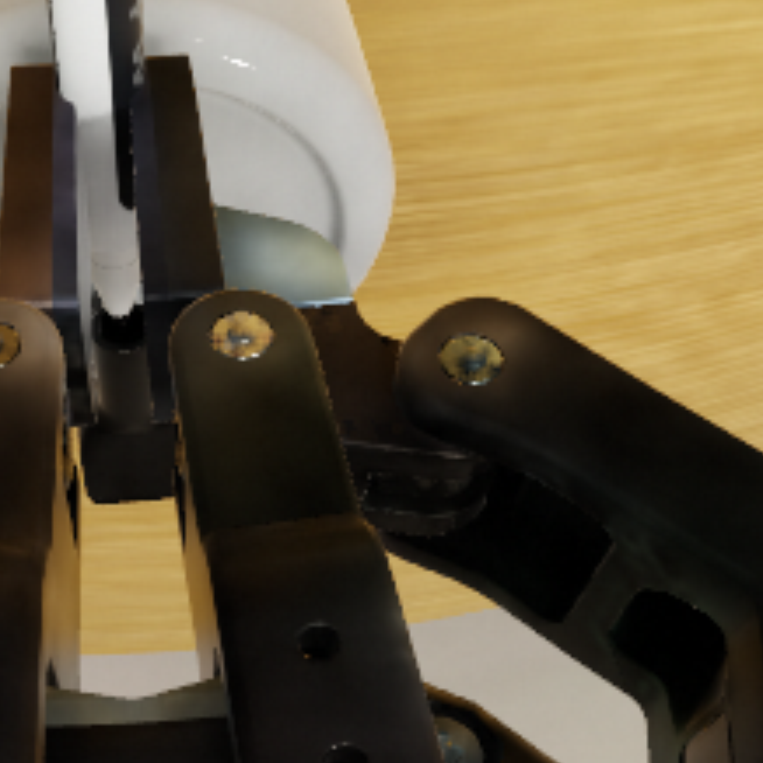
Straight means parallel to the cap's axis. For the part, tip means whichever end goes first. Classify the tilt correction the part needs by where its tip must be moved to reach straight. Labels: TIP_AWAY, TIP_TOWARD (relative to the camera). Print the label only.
TIP_TOWARD
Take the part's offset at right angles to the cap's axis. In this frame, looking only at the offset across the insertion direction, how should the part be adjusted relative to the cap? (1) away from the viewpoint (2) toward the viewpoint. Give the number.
1
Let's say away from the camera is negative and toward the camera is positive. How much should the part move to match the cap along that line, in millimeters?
-1.9 mm
